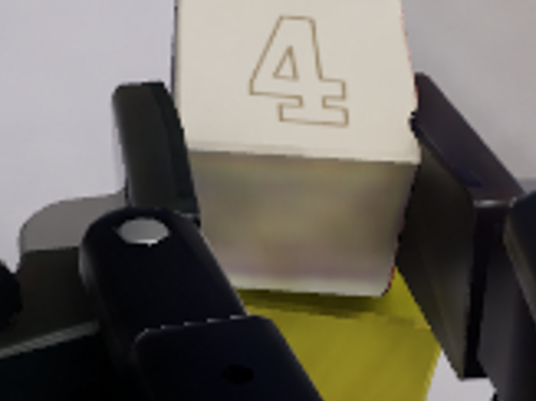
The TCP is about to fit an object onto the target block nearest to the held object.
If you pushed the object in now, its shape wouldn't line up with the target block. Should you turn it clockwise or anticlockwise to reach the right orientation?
Turn it clockwise.
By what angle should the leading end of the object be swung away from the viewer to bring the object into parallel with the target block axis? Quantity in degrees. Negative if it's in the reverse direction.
-3
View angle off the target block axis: 41°
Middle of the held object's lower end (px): (271, 201)
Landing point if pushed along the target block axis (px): (266, 231)
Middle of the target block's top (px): (337, 225)
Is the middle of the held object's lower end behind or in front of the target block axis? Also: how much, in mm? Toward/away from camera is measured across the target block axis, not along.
4.1 mm in front
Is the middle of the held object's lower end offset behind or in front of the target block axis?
In front
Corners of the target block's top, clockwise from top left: (236, 134), (436, 157), (453, 329), (225, 300)
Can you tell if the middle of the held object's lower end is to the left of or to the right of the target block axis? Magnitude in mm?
9.6 mm left
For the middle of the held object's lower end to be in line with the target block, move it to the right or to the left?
Right
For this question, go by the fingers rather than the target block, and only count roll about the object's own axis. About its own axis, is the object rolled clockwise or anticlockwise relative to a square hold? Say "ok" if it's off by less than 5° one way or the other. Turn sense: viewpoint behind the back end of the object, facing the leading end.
Clockwise
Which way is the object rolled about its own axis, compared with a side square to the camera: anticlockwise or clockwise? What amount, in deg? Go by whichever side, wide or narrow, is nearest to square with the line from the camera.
10° anticlockwise
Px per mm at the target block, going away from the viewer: 5.4
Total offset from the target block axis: 10.4 mm
